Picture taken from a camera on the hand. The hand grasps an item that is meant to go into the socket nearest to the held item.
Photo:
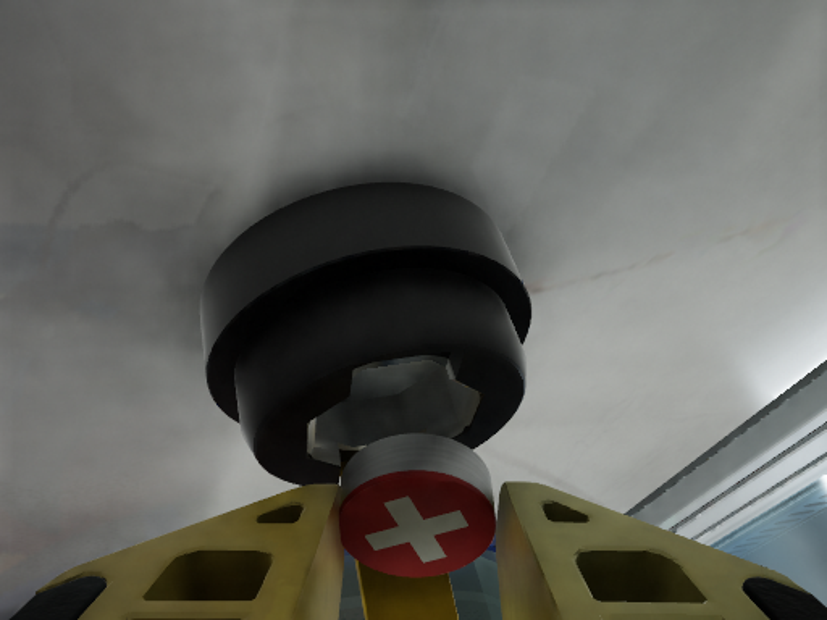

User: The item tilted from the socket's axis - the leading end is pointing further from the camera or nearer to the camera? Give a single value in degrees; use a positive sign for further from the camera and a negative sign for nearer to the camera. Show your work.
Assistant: If it were straight, the item would be seen about 69° from end-on
It's seen about 49° from end-on
Its rear end leans 69 - 49 = 20° nearer to the camera, so its leading end points further from the camera
Final answer: 20
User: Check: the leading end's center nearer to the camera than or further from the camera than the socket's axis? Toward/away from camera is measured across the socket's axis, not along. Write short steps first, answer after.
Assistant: Leading end at [415, 485], socket at [395, 420]
Gap along the axis ≈ 8.3 mm
Pushed straight in, it lands at [402, 435]
Its miss has a component of 15.9 px further from the camera
Scale that way ≈ 2.97 px/mm
Offset = 15.9 / 2.97 = 5.4 mm
Final answer: Further
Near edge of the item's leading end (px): [407, 431]
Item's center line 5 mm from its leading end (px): [416, 513]
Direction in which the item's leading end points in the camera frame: [0.00, -0.57, 0.82]
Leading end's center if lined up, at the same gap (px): [409, 472]
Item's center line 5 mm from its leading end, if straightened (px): [424, 517]
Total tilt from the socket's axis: 23°
